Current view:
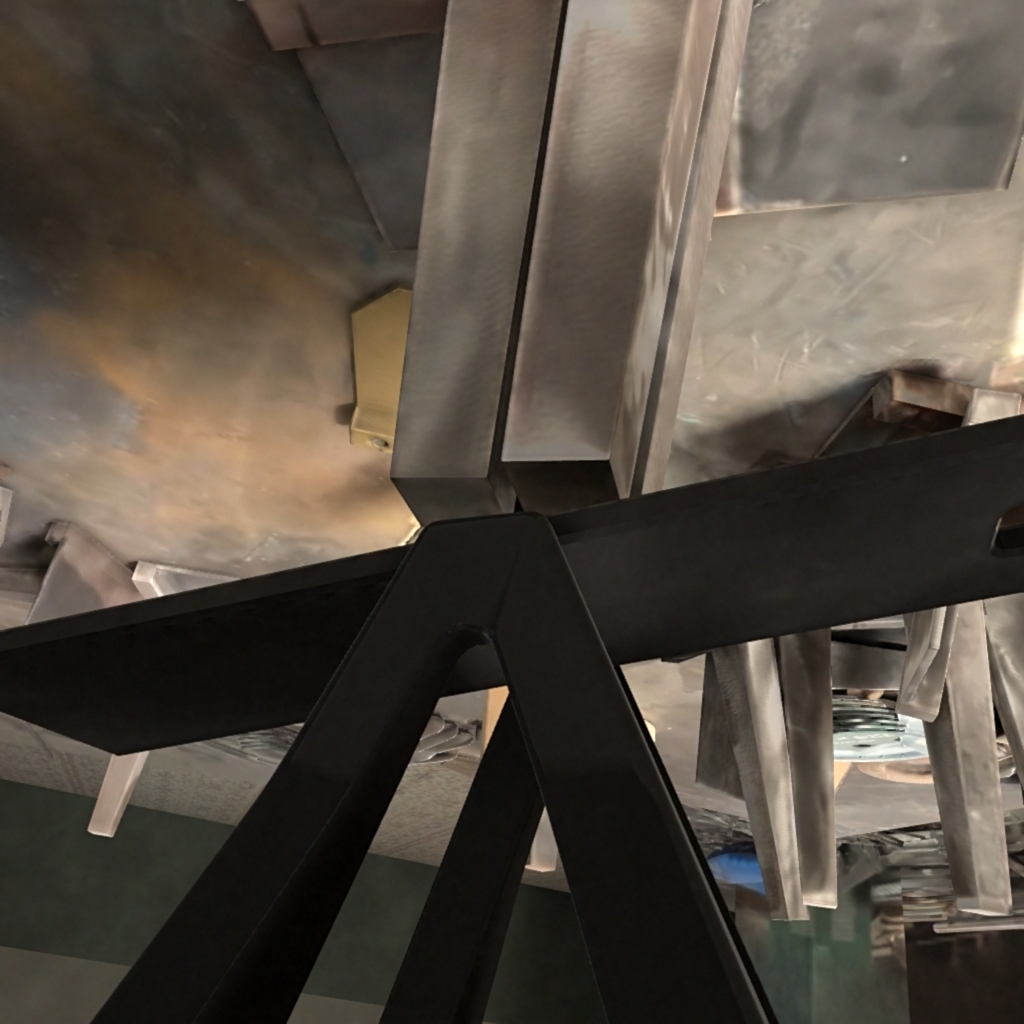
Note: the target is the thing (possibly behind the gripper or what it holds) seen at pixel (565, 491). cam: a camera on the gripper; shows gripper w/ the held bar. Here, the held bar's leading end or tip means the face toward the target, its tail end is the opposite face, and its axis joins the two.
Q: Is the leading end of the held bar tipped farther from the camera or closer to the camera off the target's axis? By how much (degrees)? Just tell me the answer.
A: Farther, 3 degrees
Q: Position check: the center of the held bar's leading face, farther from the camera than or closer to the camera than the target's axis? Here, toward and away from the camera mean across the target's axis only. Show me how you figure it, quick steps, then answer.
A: Leading end at (518, 597), target at (565, 491)
Gap along the axis ≈ 20.1 mm
Pushed straight on, it lands at (537, 472)
Its miss has a component of 14.7 px closer to the camera
Scale that way ≈ 3.46 px/mm
Offset = 14.7 / 3.46 = 4.2 mm
Answer: Closer
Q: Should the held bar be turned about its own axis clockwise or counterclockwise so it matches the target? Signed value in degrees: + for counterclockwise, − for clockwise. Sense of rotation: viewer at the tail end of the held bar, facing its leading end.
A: -1
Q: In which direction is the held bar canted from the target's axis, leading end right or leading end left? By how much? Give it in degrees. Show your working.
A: Leading end at (518, 597)
10 mm back along its center line: (525, 667)
If it were straight, that would be at (508, 667)
The difference has a component of 17.4 px right
At about 7.69 px/mm, that's 17.4 / 7.69 = 2.3 mm
Its tail end leans asin(2.3 / 10) = 13° that way, so its leading end points left
Answer: Left, 13 degrees
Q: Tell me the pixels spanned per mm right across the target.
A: 6.6
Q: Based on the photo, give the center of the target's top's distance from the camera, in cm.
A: 13.3 cm
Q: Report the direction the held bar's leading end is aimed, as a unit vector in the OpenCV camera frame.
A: [-0.09, -0.85, 0.51]
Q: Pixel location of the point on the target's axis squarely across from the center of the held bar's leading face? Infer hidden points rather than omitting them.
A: (548, 614)
